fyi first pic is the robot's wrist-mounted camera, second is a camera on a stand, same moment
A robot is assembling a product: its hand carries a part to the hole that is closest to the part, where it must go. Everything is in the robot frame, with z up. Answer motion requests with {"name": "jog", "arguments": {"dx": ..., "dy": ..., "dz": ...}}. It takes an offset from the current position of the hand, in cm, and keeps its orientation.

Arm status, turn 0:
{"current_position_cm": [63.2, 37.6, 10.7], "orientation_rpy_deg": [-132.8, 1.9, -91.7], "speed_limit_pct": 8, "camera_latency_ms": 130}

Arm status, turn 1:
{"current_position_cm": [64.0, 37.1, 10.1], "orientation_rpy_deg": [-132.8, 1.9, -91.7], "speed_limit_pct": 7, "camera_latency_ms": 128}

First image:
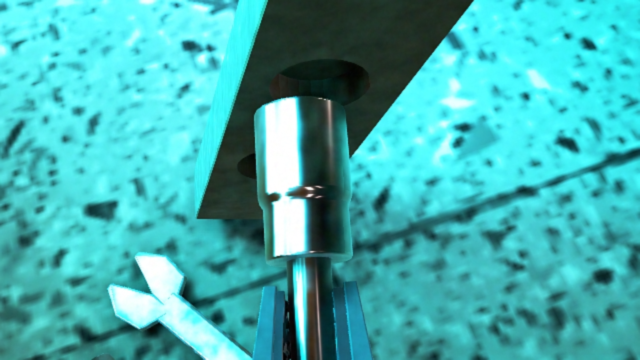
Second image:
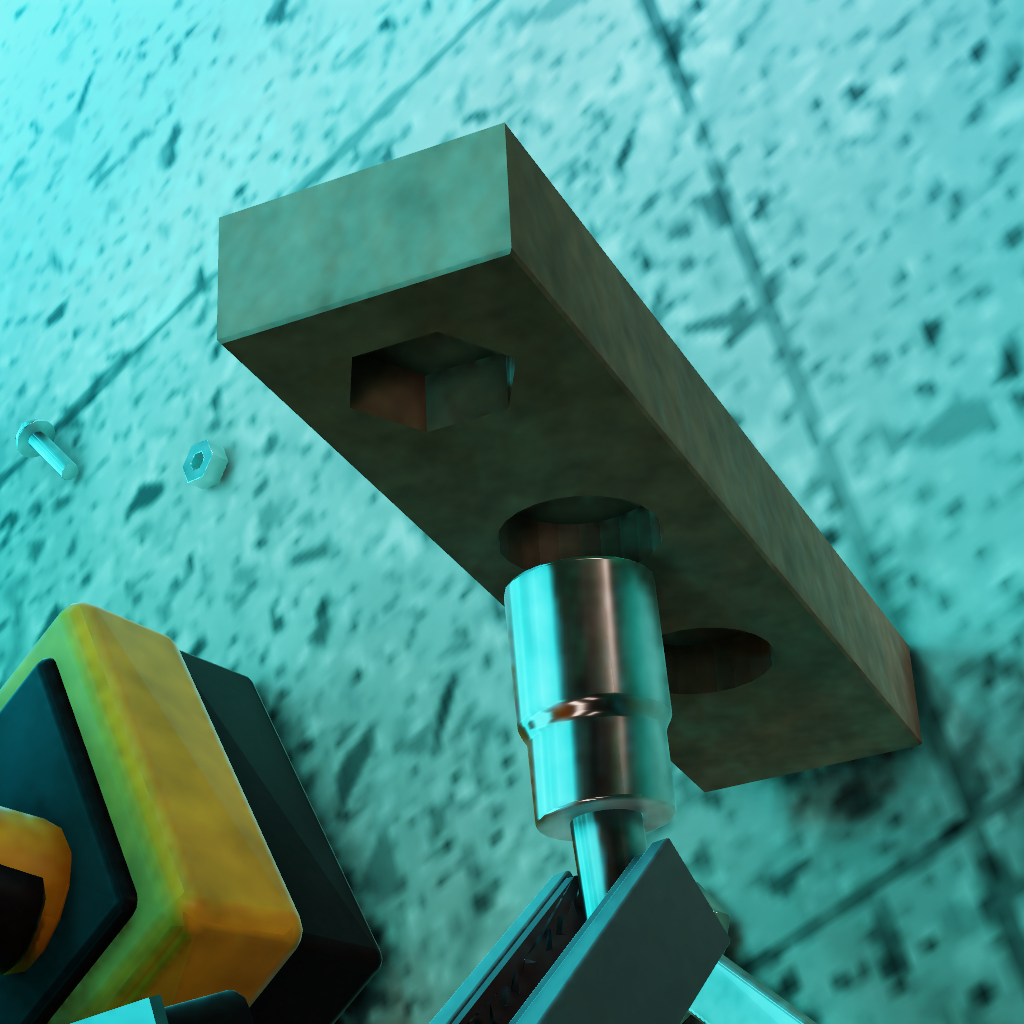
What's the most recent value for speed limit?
7%
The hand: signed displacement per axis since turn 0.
[0.8, -0.5, -0.6]
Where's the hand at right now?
[64.0, 37.1, 10.1]
